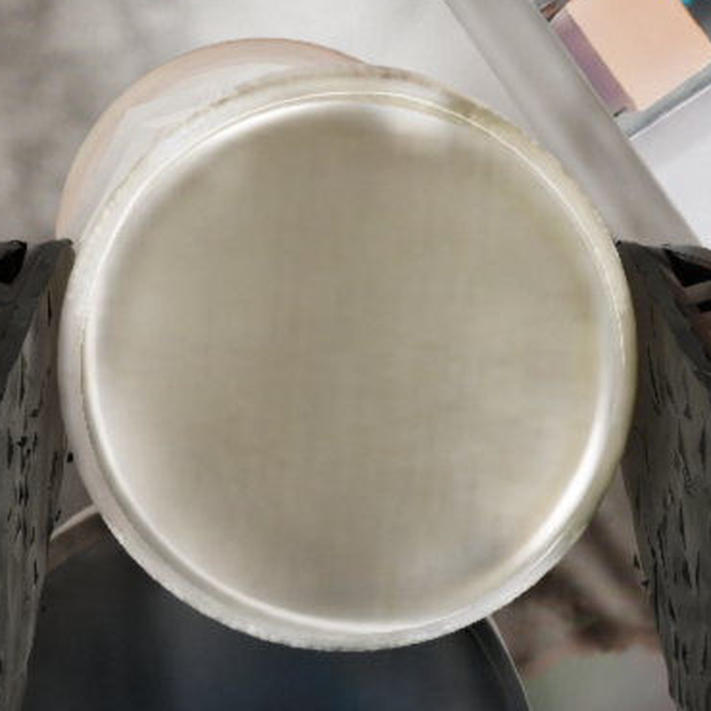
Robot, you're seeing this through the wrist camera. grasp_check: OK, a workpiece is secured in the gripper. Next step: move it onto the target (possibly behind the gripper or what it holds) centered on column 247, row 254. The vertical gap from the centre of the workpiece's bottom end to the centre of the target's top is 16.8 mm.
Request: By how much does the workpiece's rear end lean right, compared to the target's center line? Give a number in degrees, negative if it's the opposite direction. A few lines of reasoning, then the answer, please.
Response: Leading end at (343, 321)
10 mm back along its center line: (347, 357)
If it were straight, that would be at (336, 335)
The difference has a component of 10.9 px right
At about 16.65 px/mm, that's 10.9 / 16.65 = 0.7 mm
Its rear end leans asin(0.7 / 10) = 4° that way, so its leading end points left
Answer: 4
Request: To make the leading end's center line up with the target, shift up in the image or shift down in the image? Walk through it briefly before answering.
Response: Leading end at (343, 321), target at (247, 254)
Gap along the axis ≈ 16.8 mm
Pushed straight on, it lands at (351, 302)
Its miss has a component of 47.9 px down in the image
Scale that way ≈ 13.25 px/mm
Offset = 47.9 / 13.25 = 3.6 mm
Answer: Up
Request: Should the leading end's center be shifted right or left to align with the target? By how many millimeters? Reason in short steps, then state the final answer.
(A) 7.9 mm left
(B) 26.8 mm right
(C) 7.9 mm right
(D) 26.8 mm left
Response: Leading end at (343, 321), target at (247, 254)
Gap along the axis ≈ 16.8 mm
Pushed straight on, it lands at (351, 302)
Its miss has a component of 104.1 px right
Scale that way ≈ 13.11 px/mm
Offset = 104.1 / 13.11 = 7.9 mm
Answer: A
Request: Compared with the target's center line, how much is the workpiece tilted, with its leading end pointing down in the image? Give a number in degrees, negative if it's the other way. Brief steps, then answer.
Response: Leading end at (343, 321)
10 mm back along its center line: (347, 357)
If it were straight, that would be at (336, 335)
The difference has a component of 22.0 px down in the image
At about 16.86 px/mm, that's 22.0 / 16.86 = 1.3 mm
Its rear end leans asin(1.3 / 10) = 7° that way, so its leading end points up in the image
Answer: -7
